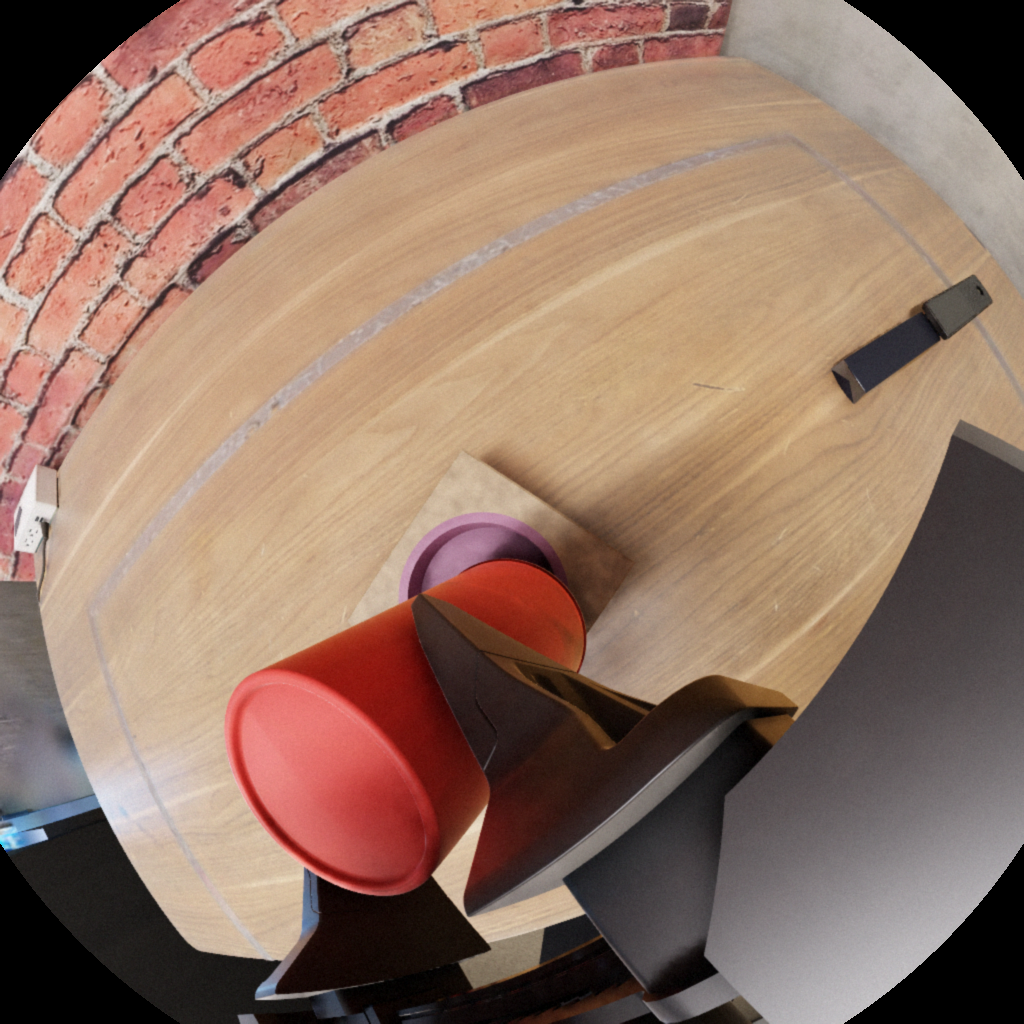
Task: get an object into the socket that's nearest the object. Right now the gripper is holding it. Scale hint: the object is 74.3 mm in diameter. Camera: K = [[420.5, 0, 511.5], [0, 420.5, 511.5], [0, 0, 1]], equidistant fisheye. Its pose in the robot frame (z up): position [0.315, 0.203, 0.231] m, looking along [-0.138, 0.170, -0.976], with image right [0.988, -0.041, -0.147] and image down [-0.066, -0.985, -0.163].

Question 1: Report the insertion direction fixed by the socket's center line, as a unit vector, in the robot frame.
[0.00, 0.00, -1.00]

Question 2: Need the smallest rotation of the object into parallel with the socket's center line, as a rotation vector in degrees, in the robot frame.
[-6, 6, 0]

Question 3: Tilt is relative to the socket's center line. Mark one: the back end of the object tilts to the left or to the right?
left

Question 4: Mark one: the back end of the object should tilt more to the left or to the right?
right

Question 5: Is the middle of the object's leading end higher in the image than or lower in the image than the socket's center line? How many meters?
0.0167 m lower

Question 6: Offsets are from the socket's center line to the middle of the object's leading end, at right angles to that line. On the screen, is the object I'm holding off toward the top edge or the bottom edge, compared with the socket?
bottom

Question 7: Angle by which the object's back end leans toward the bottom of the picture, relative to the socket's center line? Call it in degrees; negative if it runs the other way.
+6

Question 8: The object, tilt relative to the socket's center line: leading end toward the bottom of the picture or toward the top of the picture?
Up
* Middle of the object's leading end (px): (507, 636)
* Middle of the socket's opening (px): (480, 599)
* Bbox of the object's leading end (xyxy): [434, 558, 586, 708]
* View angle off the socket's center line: 13°
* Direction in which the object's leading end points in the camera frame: [0.25, 0.05, 0.97]

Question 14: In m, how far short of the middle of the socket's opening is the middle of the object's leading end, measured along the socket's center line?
Unclear from nearly end-on: roughly 0.0090 to 0.0310 m. A side view would settle it.
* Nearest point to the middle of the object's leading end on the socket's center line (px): (473, 601)
